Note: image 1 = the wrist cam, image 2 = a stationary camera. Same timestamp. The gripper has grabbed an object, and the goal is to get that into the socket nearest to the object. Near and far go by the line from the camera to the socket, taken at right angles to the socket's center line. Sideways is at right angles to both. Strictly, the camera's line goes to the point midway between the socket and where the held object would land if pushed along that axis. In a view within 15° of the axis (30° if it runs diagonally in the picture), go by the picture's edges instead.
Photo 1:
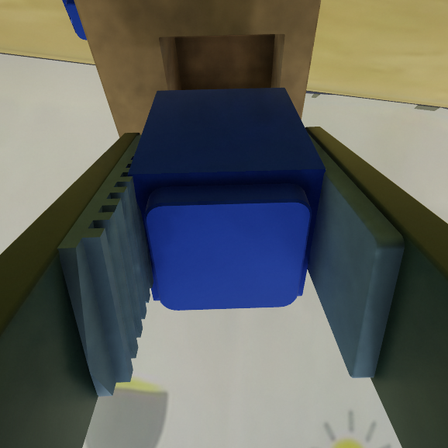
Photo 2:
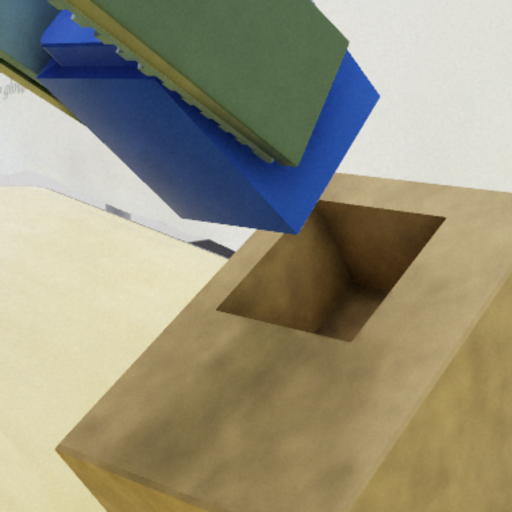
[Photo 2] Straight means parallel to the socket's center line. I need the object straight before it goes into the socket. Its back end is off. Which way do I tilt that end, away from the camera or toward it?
Away from the camera.
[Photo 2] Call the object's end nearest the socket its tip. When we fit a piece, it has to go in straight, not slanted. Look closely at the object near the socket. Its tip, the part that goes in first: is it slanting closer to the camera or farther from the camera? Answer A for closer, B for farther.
B
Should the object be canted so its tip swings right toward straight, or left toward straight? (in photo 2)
Left
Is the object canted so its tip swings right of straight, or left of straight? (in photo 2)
Right
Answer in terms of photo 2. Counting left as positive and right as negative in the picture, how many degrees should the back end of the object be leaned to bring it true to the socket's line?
-12°
